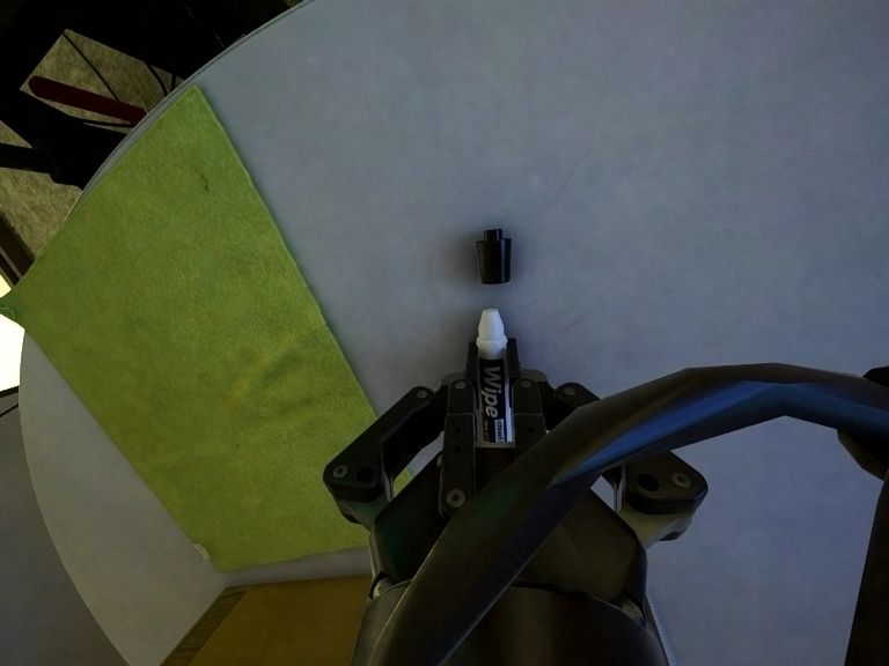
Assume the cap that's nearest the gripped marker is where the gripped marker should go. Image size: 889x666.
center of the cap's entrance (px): (495, 281)
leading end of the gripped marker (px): (490, 310)
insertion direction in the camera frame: [-0.10, -0.95, -0.31]
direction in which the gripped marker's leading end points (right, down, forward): [-0.09, -0.95, -0.29]
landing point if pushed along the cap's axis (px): (488, 283)
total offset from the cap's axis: 4.5 mm
